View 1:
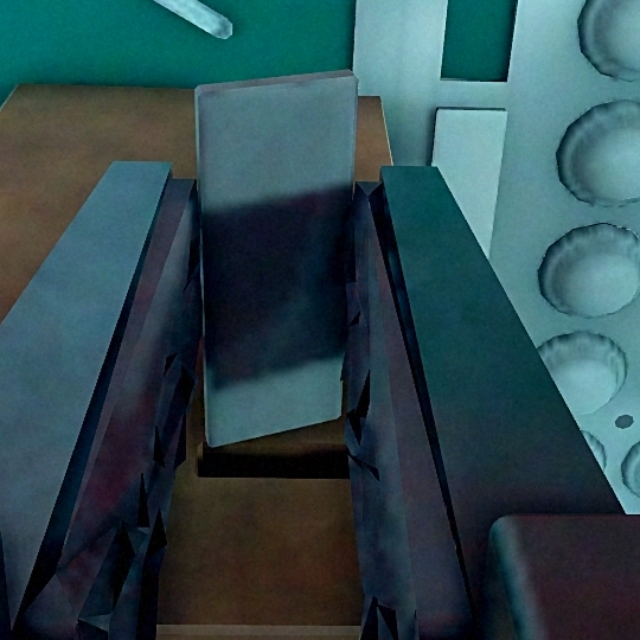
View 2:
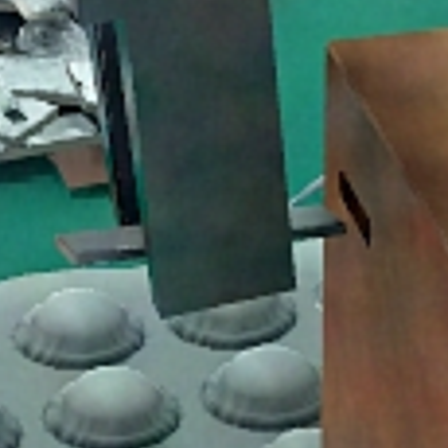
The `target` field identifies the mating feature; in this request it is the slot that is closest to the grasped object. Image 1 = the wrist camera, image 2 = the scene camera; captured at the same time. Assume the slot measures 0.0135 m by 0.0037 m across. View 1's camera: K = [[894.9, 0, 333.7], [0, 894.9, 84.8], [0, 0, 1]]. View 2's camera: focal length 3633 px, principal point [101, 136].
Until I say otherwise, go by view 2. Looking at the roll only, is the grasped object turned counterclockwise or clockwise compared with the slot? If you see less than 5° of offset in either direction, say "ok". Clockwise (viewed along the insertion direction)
counterclockwise
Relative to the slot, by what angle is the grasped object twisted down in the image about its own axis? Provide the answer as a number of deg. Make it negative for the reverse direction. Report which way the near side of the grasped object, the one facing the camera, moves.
-17
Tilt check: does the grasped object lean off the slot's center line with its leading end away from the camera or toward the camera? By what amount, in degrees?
away, 1°
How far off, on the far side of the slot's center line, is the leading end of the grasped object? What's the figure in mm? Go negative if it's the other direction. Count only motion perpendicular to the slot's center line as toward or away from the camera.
0.2
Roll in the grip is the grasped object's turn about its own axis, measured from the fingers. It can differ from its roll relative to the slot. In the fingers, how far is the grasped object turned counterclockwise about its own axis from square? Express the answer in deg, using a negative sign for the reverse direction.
17
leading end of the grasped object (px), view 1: [274, 427]
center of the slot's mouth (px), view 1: [276, 460]
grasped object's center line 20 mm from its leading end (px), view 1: [276, 226]
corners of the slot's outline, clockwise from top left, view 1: [198, 441], [355, 444], [357, 479], [193, 476]
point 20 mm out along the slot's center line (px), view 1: [282, 262]
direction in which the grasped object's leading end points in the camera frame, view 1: [-0.04, 0.91, 0.42]
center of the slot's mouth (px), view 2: [355, 208]
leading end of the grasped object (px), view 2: [333, 219]
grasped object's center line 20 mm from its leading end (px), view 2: [166, 238]
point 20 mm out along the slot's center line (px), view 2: [187, 227]
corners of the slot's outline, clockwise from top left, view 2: [340, 167], [370, 221], [370, 250], [340, 195]
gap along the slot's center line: 2.6 mm
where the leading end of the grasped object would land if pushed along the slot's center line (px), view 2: [355, 216]
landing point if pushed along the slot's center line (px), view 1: [273, 451]
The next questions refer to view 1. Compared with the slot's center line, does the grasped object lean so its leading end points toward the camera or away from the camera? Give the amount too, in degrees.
away, 1°
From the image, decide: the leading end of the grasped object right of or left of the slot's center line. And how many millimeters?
left, 0.3 mm
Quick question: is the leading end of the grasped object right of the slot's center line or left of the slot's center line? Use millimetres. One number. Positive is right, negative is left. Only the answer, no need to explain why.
-0.3
